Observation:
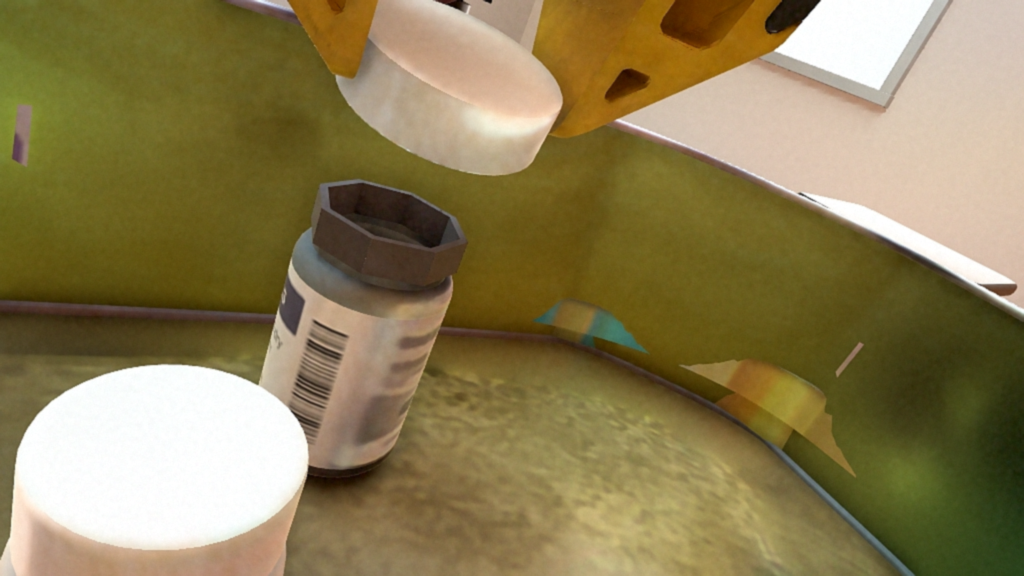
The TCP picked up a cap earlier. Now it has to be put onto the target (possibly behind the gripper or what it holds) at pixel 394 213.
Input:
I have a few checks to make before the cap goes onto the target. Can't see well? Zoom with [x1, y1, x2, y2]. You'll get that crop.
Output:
[190, 50, 580, 440]
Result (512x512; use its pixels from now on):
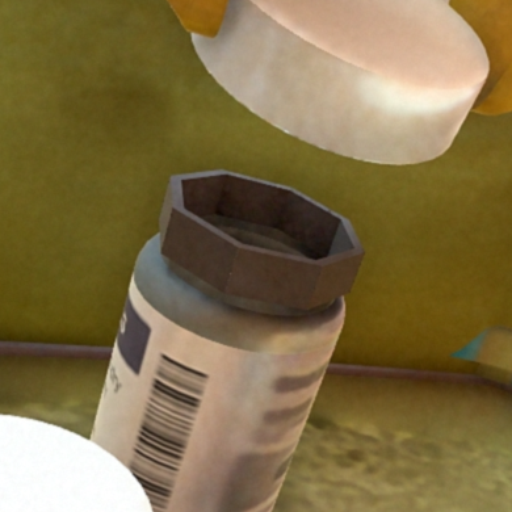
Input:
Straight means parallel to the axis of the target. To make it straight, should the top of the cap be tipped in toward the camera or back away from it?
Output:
It should be tipped 13.6 degrees back away from the camera.
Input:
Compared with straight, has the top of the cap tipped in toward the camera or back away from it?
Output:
It has tipped 13.6 degrees in toward the camera.
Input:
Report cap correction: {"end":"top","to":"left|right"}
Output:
{"end":"top","to":"left"}
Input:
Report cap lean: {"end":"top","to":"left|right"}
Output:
{"end":"top","to":"right"}
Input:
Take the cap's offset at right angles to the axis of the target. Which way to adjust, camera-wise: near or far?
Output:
Far.
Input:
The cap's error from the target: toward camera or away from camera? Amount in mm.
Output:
Toward camera, 5.4 mm.
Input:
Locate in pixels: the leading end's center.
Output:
(328, 80)
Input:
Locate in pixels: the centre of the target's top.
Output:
(268, 214)
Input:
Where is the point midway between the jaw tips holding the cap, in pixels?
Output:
(337, 66)
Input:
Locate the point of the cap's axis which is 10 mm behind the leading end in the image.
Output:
(360, 4)
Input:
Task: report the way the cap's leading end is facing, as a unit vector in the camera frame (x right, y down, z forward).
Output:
[-0.43, 0.69, 0.58]
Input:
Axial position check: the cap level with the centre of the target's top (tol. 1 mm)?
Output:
No
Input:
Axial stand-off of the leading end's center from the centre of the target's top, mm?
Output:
20.8 mm
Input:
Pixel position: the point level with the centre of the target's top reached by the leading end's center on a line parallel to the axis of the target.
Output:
(277, 233)
